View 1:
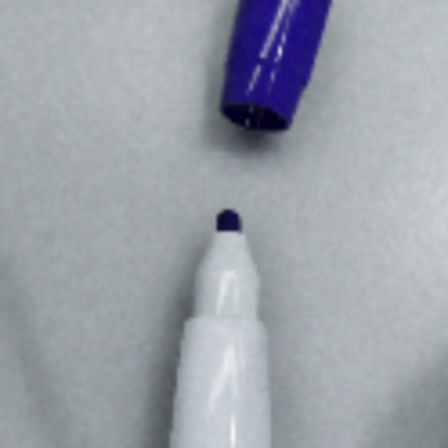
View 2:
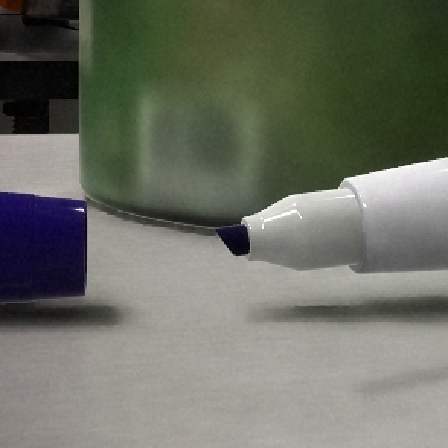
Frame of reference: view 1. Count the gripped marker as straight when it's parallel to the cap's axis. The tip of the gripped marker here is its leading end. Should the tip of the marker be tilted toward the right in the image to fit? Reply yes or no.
yes
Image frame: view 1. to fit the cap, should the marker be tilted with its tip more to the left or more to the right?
right
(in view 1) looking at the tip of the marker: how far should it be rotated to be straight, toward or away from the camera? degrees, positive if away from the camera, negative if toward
-5°
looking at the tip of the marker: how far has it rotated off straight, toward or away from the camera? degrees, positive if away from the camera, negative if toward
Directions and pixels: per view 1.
+5°
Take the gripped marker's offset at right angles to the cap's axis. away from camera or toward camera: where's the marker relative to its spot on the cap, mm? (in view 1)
toward camera, 2.0 mm
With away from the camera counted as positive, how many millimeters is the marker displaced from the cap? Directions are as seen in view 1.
-2.0 mm
